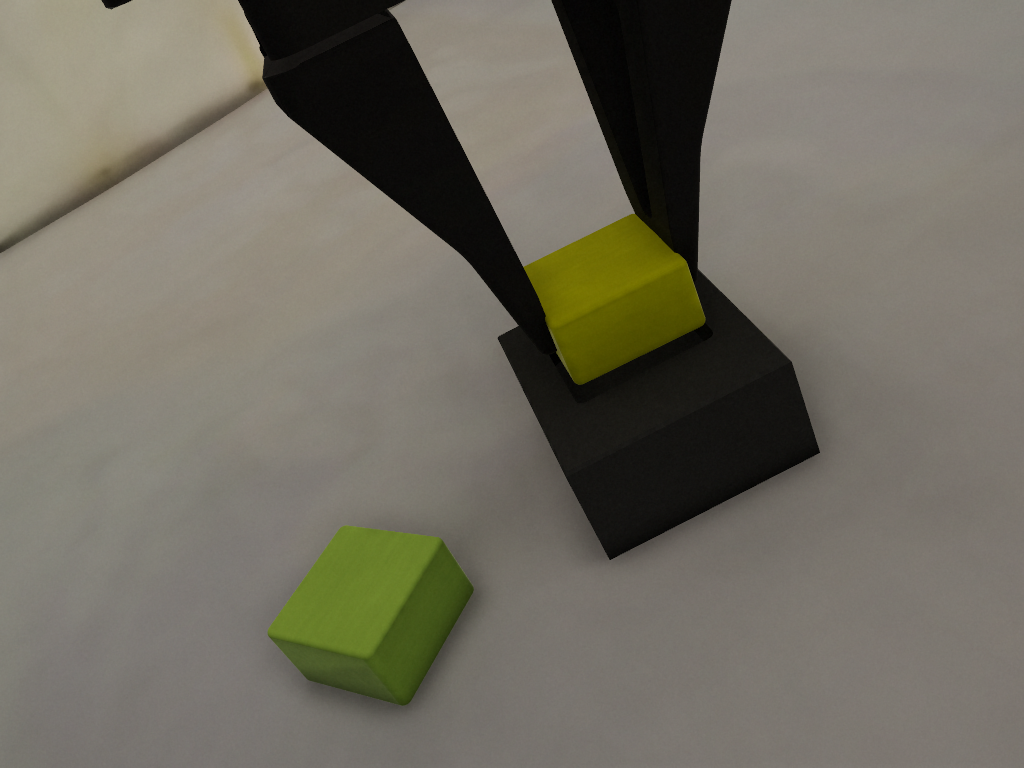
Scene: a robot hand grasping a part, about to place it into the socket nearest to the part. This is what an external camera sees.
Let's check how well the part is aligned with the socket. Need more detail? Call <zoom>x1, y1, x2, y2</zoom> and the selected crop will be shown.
<zoom>460, 220, 790, 550</zoom>
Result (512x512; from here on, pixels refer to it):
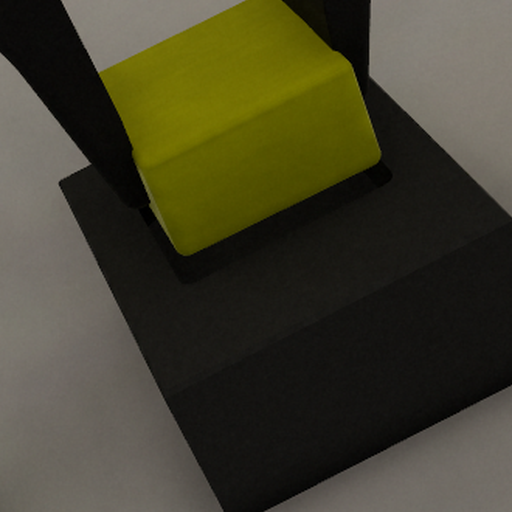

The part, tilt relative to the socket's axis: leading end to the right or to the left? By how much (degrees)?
left, 1.4°

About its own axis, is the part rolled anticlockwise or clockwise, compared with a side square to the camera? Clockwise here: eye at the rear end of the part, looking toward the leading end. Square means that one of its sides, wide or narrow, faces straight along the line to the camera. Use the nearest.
anticlockwise

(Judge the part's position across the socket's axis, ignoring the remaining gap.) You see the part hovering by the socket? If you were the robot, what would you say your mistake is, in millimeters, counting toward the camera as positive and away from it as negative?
+2.2 mm

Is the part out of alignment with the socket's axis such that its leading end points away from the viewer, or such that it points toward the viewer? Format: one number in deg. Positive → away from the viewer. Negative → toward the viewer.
-1.3

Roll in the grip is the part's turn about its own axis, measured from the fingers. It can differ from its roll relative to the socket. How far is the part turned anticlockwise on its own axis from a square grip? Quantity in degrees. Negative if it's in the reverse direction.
0.4
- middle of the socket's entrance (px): [250, 178]
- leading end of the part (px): [247, 163]
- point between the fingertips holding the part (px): [236, 139]
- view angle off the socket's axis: 56.6°
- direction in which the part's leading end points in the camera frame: [0.37, 0.76, 0.53]
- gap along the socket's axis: 3.7 mm
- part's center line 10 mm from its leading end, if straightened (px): [221, 103]
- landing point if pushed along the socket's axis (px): [256, 185]
